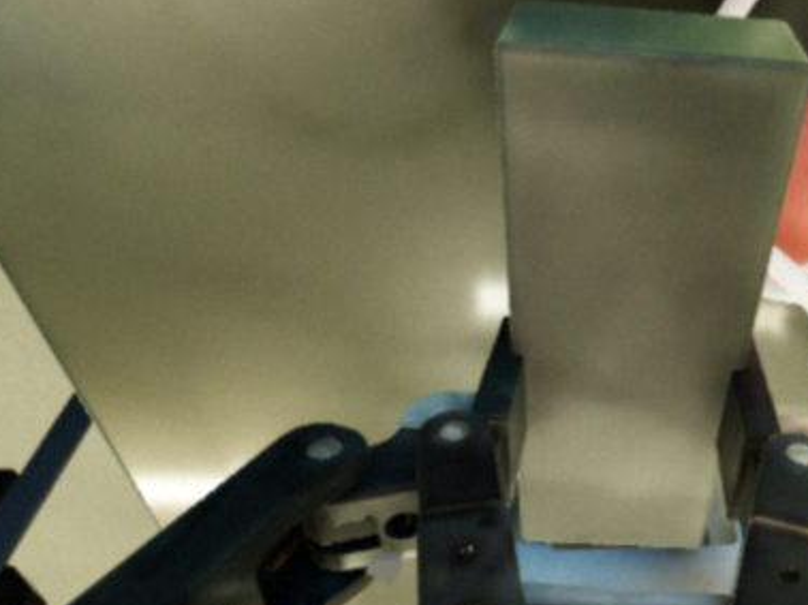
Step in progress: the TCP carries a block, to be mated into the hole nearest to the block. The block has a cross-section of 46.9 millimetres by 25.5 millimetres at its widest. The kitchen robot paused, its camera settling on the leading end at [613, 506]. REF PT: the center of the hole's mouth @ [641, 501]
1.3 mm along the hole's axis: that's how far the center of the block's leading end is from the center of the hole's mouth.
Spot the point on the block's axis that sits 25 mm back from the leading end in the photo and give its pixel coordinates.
[618, 444]
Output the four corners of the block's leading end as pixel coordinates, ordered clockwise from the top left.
[532, 466], [695, 474], [701, 550], [520, 542]
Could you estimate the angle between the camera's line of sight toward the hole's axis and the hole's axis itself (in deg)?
34°
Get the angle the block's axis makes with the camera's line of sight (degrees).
37°
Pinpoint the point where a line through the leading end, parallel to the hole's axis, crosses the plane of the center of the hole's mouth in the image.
[612, 509]
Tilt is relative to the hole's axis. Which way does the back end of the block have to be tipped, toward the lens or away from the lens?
Toward the lens
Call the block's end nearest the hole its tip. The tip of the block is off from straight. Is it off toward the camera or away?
toward
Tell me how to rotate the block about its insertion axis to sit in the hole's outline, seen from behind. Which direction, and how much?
Counterclockwise, 5 degrees
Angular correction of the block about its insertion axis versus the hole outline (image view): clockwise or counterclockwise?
counterclockwise
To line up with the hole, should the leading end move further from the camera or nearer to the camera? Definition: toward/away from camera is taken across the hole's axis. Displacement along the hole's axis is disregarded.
further
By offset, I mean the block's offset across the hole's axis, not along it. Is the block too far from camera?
No
